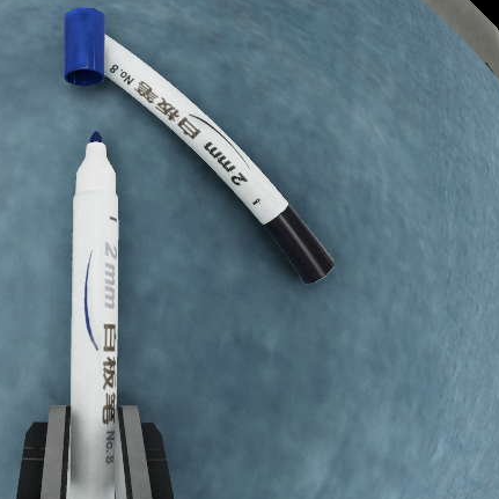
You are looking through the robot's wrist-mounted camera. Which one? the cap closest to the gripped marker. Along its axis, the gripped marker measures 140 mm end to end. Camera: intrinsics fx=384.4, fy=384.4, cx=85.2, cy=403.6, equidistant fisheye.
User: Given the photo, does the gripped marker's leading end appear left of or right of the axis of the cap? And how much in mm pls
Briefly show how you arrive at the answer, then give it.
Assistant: Leading end at [96, 132], cap at [84, 77]
Gap along the axis ≈ 24.4 mm
Pushed straight in, it lands at [96, 75]
Its miss has a component of 11.9 px right
Scale that way ≈ 2.82 px/mm
Offset = 11.9 / 2.82 = 4.2 mm
Final answer: 4.2 mm right
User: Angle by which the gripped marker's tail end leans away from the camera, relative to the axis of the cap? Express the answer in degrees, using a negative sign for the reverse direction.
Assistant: -10
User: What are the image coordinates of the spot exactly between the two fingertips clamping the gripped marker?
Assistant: [93, 440]
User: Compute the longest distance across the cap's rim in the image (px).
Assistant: 36
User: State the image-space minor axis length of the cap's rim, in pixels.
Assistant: 16
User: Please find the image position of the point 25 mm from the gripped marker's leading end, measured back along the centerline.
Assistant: [95, 195]
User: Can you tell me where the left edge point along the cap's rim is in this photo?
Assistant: [66, 78]
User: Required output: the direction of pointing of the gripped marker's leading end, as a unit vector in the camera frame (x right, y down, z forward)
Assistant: [0.01, -0.99, -0.16]
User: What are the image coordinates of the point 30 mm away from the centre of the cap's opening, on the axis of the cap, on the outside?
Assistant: [83, 148]
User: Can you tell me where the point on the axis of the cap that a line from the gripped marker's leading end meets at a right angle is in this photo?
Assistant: [83, 134]
